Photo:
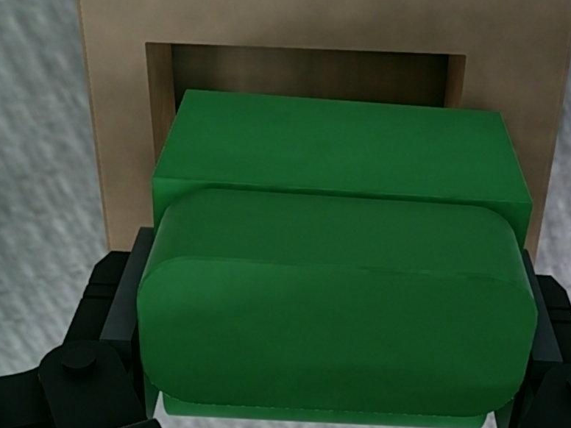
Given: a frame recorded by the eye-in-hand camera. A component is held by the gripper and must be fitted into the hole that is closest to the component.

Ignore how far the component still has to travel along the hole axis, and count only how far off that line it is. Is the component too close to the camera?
No.
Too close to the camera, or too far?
Too far.
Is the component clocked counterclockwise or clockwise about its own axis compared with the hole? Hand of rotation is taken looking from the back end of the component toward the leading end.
Clockwise
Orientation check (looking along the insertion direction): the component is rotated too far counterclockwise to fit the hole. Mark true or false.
False
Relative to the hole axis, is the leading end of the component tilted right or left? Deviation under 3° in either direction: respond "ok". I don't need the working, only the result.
ok
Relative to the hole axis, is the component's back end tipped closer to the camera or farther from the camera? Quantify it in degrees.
Farther, 1°
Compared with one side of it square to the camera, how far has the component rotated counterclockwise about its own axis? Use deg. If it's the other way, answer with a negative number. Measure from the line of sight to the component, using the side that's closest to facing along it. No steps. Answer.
-3
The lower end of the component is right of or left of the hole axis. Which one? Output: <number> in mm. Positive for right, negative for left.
7.1
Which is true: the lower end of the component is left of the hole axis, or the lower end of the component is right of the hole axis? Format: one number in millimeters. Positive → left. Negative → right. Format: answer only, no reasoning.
-7.1
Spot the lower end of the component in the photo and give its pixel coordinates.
(334, 234)
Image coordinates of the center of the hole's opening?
(305, 189)
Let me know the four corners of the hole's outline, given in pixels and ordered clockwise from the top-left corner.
(144, 41), (466, 54), (438, 312), (167, 304)
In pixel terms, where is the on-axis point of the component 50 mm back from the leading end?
(331, 389)
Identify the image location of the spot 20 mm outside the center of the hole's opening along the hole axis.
(301, 235)
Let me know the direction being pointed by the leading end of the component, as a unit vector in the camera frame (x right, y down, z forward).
[-0.02, -0.54, 0.84]
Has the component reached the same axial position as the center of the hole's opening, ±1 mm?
No
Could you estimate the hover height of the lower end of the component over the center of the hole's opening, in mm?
12.8 mm
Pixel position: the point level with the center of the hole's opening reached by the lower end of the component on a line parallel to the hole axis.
(335, 205)
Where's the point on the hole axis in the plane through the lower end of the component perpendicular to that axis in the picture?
(302, 217)
